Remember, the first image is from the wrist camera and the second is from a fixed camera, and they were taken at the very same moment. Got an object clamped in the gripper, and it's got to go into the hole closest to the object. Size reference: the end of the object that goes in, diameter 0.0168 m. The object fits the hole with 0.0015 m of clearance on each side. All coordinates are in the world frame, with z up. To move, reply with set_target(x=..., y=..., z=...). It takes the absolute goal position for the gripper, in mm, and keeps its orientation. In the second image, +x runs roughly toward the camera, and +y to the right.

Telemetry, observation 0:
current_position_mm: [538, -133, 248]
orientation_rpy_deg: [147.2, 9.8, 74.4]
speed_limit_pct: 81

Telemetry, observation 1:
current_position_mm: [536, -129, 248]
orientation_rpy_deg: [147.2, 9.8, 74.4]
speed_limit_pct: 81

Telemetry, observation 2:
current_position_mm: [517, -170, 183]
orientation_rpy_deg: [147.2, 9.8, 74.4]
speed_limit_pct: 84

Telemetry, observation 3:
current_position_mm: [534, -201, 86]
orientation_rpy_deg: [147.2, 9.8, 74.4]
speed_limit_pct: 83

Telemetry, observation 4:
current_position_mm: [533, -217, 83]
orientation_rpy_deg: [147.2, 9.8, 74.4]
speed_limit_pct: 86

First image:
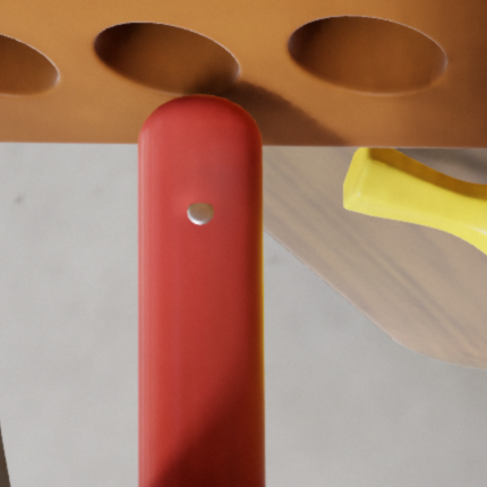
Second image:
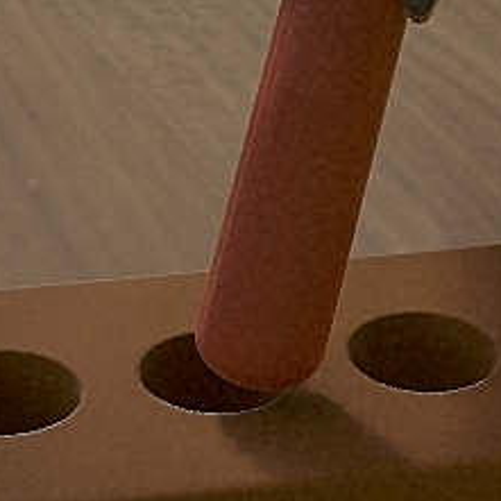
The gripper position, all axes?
[533, -217, 83]
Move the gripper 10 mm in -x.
set_target(x=523, y=-217, z=83)
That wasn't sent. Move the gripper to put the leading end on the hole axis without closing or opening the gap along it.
set_target(x=527, y=-221, z=83)
